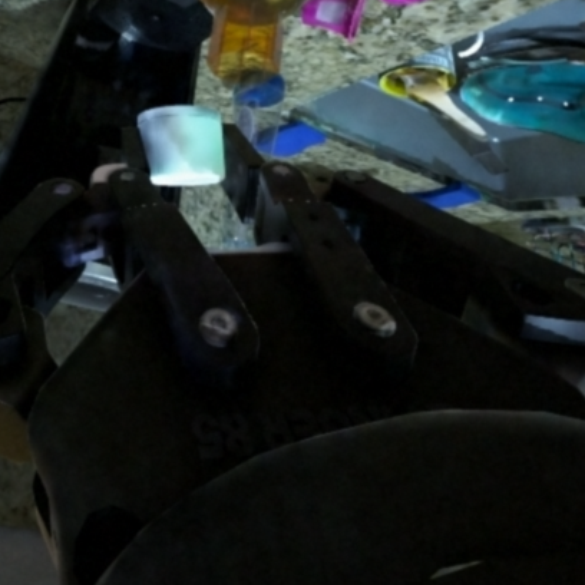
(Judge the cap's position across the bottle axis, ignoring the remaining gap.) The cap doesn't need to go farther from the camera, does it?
No, it doesn't.

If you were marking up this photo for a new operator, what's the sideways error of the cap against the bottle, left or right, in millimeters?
Left, 20.2 mm

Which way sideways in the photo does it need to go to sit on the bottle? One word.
right

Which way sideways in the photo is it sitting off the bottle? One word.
left

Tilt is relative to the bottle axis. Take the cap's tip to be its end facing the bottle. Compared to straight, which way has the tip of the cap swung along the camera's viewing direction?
Toward the camera

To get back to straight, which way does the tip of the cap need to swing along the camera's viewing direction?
Away from the camera

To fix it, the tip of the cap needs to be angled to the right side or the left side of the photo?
It needs to be angled to the right side.
